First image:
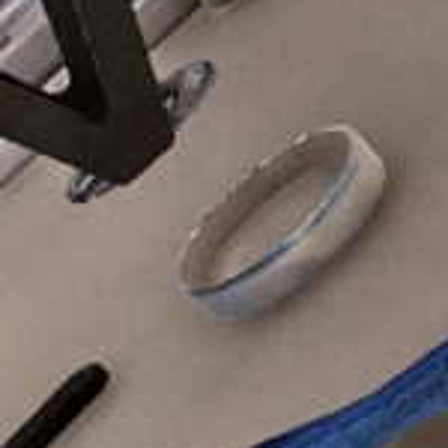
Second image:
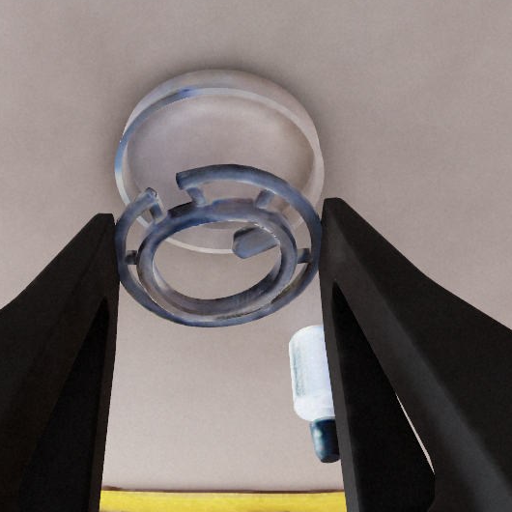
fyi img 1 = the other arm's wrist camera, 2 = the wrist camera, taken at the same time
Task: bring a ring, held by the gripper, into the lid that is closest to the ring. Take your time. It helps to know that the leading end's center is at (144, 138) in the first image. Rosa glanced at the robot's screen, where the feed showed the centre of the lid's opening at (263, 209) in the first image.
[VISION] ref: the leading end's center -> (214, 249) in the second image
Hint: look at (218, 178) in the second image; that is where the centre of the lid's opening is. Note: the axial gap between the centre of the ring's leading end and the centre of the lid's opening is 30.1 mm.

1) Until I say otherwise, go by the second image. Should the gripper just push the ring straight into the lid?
No. Tilt the ring's tail end 3.0° to the left, pivoting on its leading end. Shift the ring 6.9 mm away from the viewer. Then guide it straight in.
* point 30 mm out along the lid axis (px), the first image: (170, 114)
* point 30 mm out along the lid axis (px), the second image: (213, 274)
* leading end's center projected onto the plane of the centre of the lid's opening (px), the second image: (219, 154)
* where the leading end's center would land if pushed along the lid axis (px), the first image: (237, 232)
